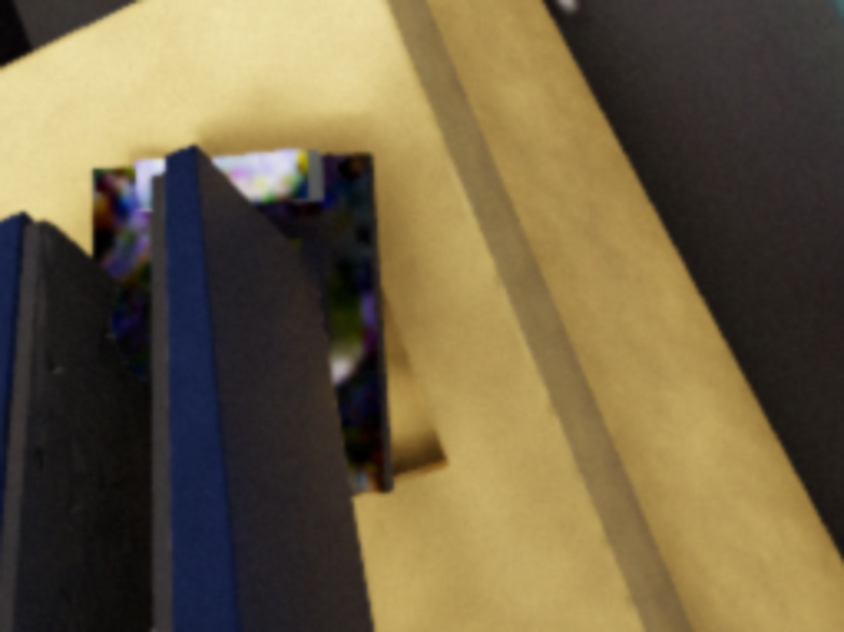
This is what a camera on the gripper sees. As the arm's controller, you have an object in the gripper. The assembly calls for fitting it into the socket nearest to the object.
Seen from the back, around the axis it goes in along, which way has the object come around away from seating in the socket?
Clockwise
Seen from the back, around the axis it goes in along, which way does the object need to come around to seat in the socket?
Counterclockwise
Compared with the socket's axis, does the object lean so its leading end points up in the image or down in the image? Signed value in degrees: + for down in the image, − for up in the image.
1
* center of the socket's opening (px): x=250, y=350
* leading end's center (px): x=236, y=316
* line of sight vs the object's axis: 24 degrees
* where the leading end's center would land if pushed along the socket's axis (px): x=249, y=315
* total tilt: 1 degree
